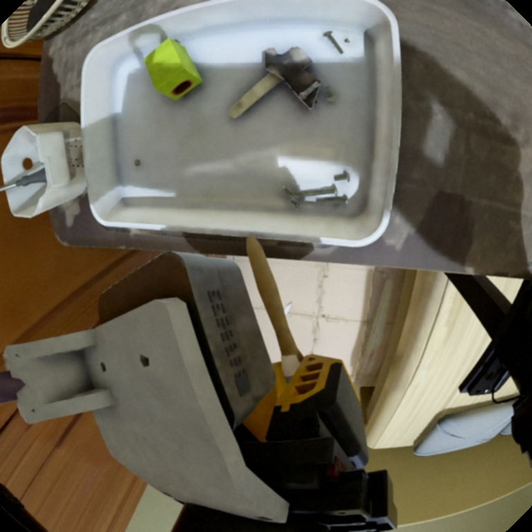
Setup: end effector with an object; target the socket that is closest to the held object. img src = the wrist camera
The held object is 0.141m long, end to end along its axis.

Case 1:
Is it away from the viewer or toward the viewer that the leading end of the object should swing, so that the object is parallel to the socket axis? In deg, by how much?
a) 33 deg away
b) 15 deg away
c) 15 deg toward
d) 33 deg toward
c
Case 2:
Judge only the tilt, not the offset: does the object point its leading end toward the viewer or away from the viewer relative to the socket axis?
away
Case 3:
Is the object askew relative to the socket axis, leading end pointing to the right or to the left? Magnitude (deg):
6 deg right
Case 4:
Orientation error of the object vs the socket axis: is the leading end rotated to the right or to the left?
right
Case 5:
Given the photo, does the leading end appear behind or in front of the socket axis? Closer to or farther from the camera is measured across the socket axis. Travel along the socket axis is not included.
behind
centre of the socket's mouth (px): [182, 87]
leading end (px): [250, 237]
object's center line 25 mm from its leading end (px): [262, 273]
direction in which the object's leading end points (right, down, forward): [-0.32, -0.93, 0.15]
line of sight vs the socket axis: 51 deg
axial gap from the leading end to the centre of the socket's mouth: 124.5 mm
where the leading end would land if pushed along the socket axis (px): [182, 90]
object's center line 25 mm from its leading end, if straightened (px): [266, 272]
